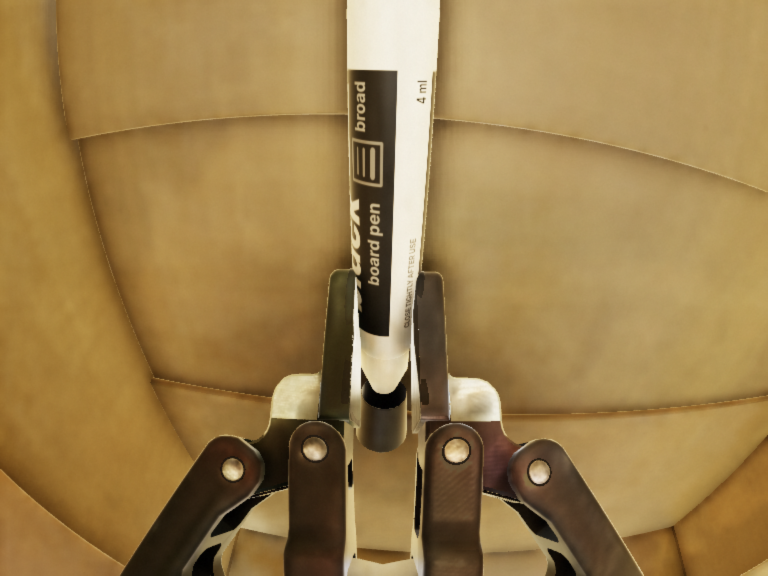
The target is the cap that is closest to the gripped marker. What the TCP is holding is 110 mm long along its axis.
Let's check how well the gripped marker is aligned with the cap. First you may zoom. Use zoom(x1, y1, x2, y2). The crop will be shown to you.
zoom(280, 280, 480, 480)
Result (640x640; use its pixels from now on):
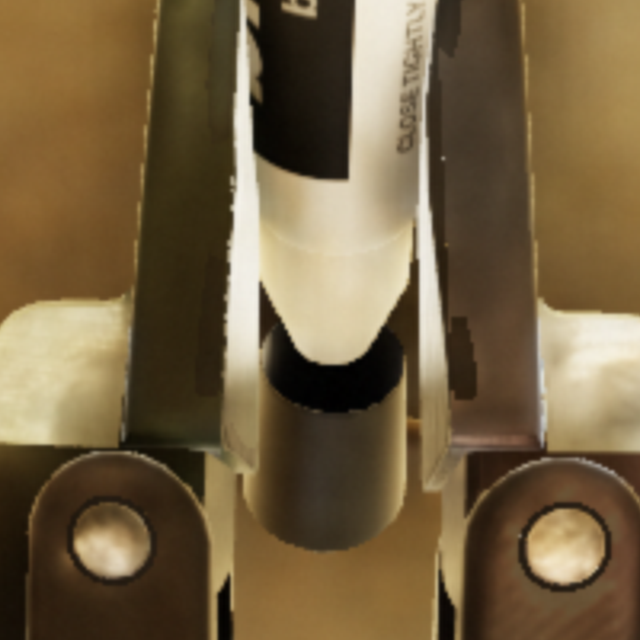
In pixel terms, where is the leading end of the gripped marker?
(332, 334)
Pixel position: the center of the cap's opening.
(332, 359)
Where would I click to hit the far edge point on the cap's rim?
(336, 307)
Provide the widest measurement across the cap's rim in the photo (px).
141 px
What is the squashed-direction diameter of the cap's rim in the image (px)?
105 px
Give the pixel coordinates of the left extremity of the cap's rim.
(261, 354)
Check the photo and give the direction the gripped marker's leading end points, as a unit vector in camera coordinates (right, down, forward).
[-0.02, 0.83, 0.56]
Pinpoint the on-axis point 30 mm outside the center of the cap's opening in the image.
(348, 130)
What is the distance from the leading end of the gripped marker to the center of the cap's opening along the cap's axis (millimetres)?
1.7 mm
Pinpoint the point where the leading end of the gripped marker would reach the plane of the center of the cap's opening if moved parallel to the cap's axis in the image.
(331, 345)
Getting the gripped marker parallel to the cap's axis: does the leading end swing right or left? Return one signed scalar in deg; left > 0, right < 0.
1
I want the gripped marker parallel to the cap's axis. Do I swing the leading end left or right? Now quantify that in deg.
left, 1°
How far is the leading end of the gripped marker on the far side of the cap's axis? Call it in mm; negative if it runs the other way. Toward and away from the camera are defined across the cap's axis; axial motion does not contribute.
1.9
